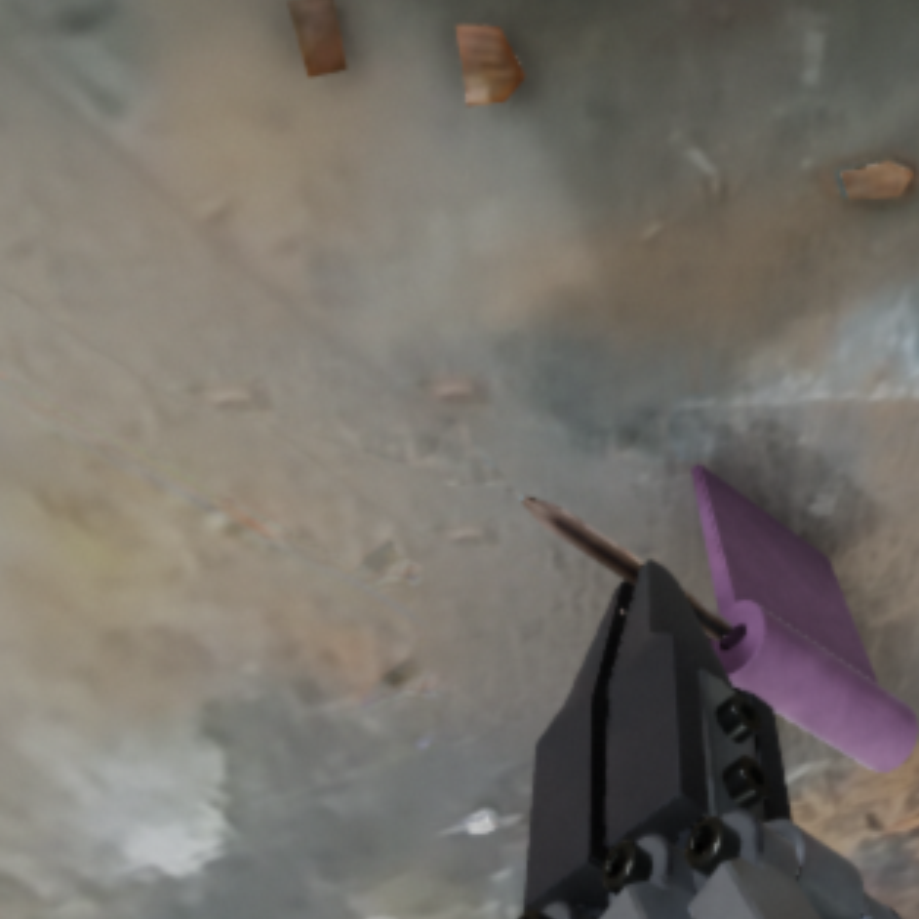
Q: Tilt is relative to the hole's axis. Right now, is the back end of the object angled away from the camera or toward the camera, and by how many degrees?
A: Away from the camera, 4 degrees
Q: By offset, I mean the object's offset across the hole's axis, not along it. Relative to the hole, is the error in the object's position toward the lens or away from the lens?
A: Away from the lens
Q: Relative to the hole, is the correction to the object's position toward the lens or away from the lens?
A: Toward the lens
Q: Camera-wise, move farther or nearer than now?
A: Nearer
